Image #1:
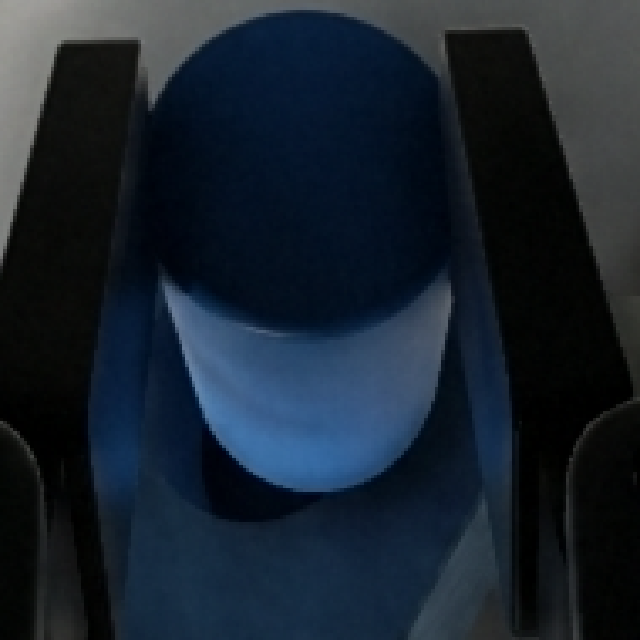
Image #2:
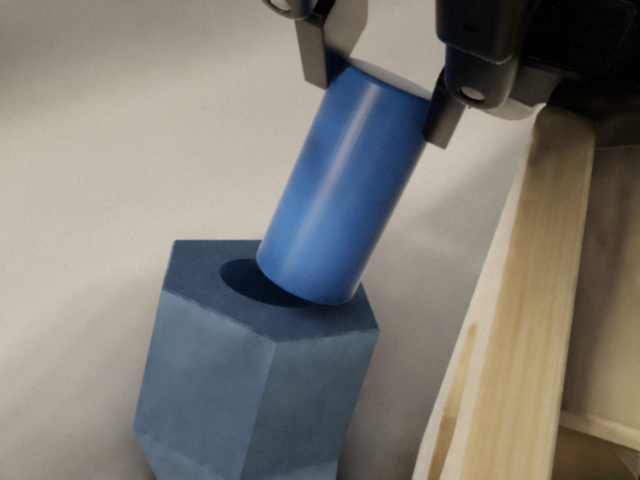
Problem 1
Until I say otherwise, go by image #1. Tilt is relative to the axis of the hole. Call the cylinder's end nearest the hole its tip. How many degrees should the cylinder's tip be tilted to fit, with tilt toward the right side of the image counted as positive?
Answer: 8°
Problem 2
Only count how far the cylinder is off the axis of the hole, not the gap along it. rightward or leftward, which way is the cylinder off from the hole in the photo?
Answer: rightward
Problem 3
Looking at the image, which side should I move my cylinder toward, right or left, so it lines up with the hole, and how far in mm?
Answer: Left, 7.9 mm
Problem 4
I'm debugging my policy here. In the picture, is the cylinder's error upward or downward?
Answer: Upward
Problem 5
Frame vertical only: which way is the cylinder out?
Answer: Toward the top
